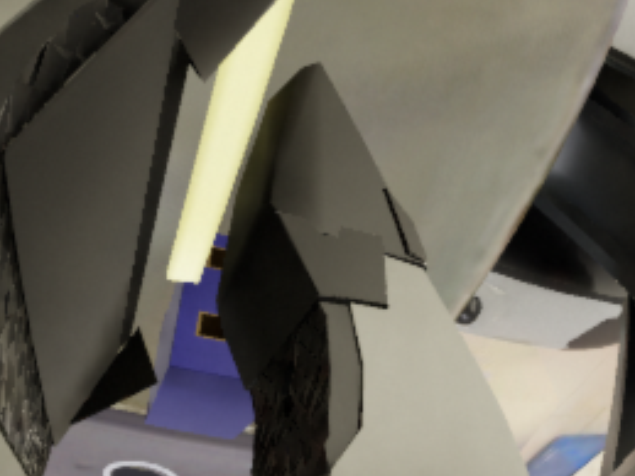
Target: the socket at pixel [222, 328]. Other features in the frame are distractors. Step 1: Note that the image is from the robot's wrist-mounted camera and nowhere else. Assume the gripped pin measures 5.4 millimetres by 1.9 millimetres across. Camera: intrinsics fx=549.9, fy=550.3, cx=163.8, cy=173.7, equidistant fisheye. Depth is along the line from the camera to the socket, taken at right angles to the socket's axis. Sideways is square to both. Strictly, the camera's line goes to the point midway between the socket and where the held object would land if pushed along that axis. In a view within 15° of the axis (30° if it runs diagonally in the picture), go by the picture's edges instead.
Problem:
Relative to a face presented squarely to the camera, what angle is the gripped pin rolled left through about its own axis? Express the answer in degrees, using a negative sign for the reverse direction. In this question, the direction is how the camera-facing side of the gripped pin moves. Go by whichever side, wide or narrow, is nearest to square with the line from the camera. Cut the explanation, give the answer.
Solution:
-12
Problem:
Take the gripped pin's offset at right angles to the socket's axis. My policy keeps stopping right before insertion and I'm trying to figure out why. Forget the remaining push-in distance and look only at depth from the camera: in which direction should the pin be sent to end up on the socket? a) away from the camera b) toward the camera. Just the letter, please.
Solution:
b
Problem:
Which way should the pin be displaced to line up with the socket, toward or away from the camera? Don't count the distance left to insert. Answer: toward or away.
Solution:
toward
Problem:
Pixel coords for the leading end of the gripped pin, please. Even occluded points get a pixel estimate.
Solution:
[182, 276]
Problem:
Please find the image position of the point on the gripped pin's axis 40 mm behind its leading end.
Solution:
[235, 100]
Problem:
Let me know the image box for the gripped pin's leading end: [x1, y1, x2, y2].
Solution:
[167, 269, 198, 282]
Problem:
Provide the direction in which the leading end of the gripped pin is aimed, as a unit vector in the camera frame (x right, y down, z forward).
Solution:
[-0.13, 0.65, 0.75]
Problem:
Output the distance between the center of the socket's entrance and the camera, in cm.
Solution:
9.5 cm
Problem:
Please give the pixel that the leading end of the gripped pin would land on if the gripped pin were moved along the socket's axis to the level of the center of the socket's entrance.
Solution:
[180, 283]
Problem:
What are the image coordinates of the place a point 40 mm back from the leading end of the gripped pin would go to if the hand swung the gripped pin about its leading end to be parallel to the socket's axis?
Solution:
[236, 106]
